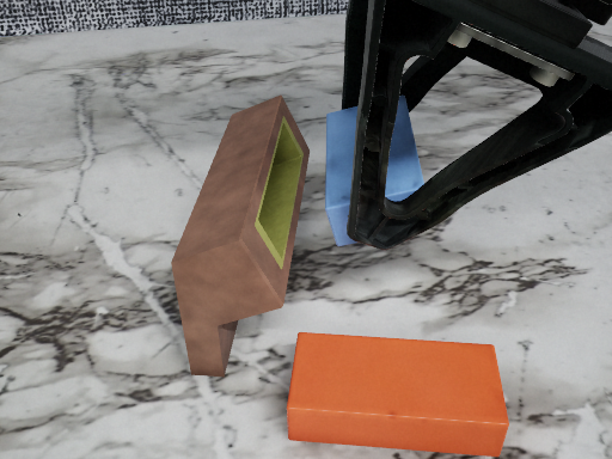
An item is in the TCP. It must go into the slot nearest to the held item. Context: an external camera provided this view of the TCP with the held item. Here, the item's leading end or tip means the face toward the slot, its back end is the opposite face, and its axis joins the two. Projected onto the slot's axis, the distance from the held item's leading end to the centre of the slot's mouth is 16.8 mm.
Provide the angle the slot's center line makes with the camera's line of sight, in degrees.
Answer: 71
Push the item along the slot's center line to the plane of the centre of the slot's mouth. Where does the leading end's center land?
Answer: (285, 189)
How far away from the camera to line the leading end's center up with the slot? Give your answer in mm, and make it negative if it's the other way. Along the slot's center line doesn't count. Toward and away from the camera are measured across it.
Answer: -0.3
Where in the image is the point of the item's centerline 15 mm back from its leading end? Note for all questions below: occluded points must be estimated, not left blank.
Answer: (376, 163)
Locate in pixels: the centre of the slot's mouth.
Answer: (282, 184)
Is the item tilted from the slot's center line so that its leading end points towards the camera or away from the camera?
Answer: Towards
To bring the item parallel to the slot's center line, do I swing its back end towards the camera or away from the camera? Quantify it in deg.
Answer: 7° towards
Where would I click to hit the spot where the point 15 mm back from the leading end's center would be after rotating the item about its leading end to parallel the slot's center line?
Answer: (374, 158)
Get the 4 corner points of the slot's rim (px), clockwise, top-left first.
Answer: (283, 122), (301, 157), (282, 259), (258, 220)
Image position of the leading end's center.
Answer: (331, 173)
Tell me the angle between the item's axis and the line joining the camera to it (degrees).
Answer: 82
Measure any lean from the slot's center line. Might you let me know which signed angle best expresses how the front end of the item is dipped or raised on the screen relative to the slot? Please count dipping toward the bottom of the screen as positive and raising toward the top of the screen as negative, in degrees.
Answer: -6°
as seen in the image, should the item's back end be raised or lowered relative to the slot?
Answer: it should be raised.
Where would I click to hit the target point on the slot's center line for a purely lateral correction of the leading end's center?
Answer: (328, 168)
